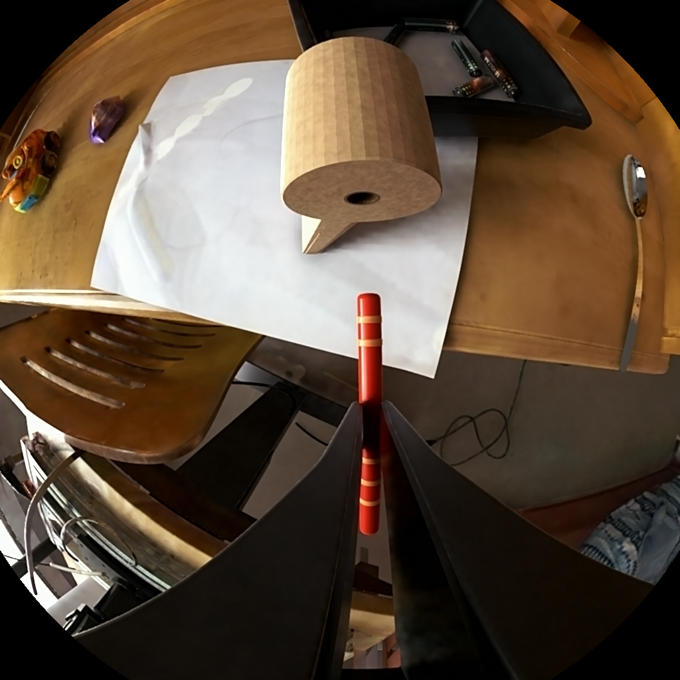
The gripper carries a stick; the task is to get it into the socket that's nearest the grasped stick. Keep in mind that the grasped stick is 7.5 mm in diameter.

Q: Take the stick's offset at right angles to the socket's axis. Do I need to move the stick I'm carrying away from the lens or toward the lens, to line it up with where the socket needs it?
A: I need to move it toward the lens.
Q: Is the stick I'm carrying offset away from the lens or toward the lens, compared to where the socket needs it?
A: It's offset away from the lens.
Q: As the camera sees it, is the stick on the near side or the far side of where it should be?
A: the far side
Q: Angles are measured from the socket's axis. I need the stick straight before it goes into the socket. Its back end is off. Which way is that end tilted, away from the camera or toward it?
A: Toward the camera.
